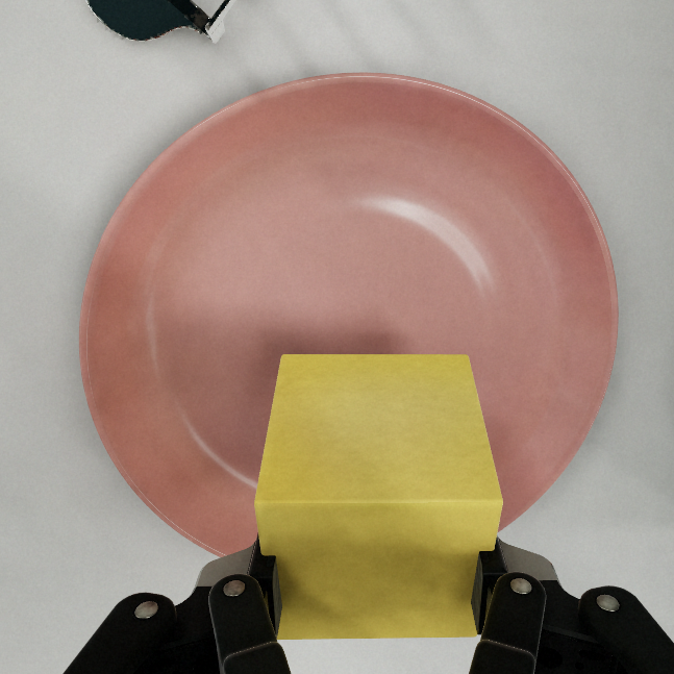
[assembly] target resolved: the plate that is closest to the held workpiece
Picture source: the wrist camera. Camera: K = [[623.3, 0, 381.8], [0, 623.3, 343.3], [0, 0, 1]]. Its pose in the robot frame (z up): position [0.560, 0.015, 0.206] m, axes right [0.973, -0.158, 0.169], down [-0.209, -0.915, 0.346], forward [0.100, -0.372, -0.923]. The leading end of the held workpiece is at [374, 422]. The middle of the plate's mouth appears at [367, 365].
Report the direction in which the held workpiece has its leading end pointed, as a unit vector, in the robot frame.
[0.18, 0.22, -0.96]

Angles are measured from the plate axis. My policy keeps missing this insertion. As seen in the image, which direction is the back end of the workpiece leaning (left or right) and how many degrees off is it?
Left, 12 degrees

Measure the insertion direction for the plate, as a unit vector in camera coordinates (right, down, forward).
[-0.17, -0.35, 0.92]

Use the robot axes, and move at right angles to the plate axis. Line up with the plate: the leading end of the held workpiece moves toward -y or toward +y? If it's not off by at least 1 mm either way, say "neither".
+y

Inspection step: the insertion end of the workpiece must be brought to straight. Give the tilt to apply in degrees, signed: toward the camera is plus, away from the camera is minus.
-11°

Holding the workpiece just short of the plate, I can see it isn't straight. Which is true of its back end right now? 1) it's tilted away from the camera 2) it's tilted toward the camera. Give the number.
1

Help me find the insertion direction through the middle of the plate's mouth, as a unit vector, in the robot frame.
[0.00, 0.00, -1.00]

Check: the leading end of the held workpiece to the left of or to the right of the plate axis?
left

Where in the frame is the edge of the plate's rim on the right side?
[609, 277]

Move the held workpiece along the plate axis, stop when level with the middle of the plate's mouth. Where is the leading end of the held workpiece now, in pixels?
[366, 398]

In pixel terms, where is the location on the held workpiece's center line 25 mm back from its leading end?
[375, 475]

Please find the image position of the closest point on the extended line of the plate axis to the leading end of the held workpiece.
[376, 386]

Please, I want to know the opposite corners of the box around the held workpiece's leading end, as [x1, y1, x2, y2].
[281, 352, 468, 482]

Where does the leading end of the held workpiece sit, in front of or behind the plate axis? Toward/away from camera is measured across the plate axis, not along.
behind

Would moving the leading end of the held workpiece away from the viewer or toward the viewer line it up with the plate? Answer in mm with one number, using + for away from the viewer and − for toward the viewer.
-12.6

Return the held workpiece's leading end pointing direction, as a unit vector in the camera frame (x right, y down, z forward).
[-0.03, -0.57, 0.82]

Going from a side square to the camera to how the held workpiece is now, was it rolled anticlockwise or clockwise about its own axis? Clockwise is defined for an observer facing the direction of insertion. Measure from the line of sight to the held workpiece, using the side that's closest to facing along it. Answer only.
clockwise
